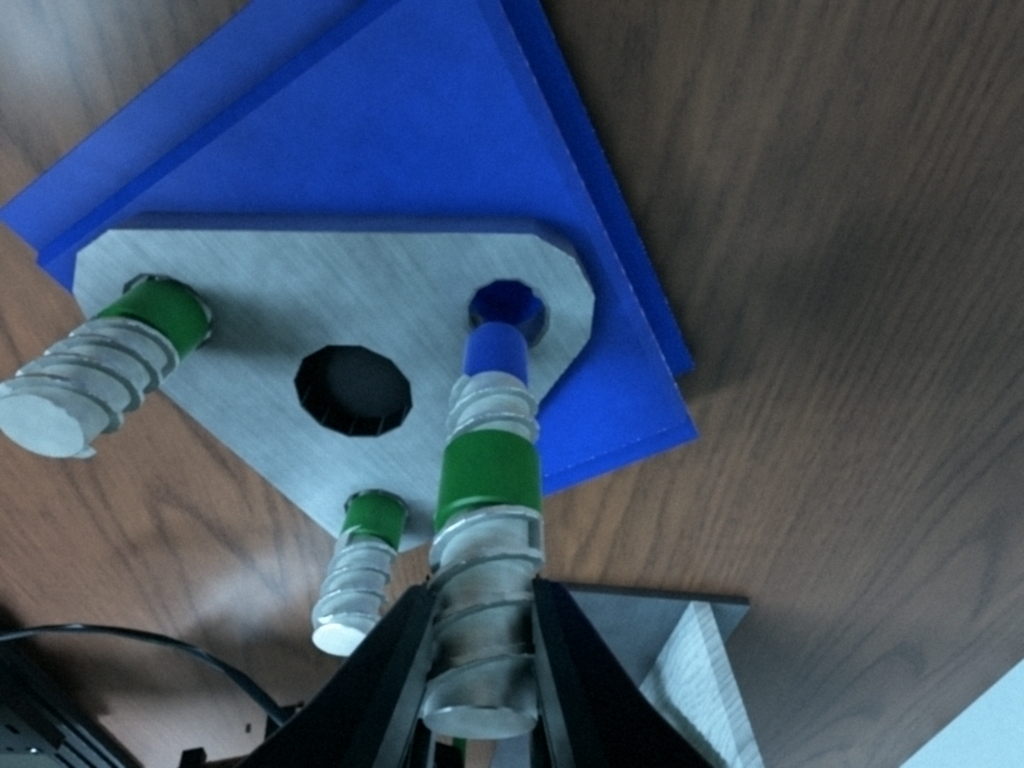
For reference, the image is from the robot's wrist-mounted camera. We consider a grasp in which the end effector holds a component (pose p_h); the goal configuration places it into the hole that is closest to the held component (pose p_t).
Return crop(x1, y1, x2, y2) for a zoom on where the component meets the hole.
crop(360, 250, 660, 550)
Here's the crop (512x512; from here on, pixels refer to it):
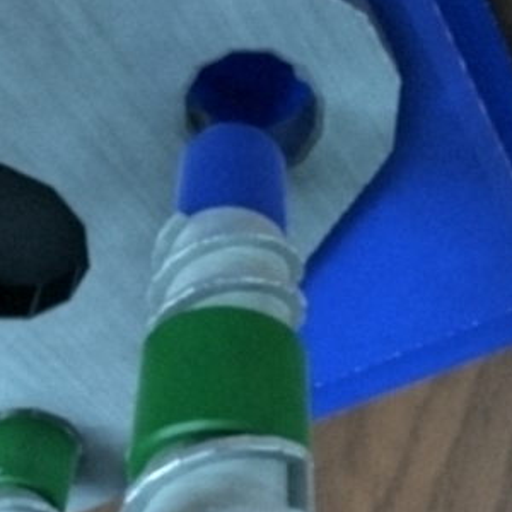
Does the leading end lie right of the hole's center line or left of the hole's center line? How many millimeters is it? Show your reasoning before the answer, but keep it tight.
Leading end at (233, 155), hole at (250, 116)
Gap along the axis ≈ 7.7 mm
Pushed straight in, it lands at (234, 130)
Its miss has a component of 15.7 px left
Scale that way ≈ 6.33 px/mm
Offset = 15.7 / 6.33 = 2.5 mm
=> 2.5 mm left
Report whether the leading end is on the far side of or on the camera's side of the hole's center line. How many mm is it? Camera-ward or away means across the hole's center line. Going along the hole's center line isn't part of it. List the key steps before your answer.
Leading end at (233, 155), hole at (250, 116)
Gap along the axis ≈ 7.7 mm
Pushed straight in, it lands at (234, 130)
Its miss has a component of 15.2 px away from the camera
Scale that way ≈ 5.58 px/mm
Offset = 15.2 / 5.58 = 2.7 mm
=> 2.7 mm to the far side
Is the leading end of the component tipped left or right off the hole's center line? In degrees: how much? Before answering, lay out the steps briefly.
Leading end at (233, 155)
50 mm back along its center line: (221, 438)
If it were straight, that would be at (222, 397)
The difference has a component of 0.5 px left
At about 9.2 px/mm, that's 0.5 / 9.2 = 0.1 mm
Its tail end leans asin(0.1 / 50) = 0° that way
=> 0 degrees
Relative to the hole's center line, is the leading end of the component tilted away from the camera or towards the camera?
towards
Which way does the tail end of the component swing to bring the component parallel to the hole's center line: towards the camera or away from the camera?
towards
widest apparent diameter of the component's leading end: 93 px
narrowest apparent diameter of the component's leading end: 73 px
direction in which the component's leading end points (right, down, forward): [0.01, -0.69, 0.73]
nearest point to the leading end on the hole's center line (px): (250, 140)
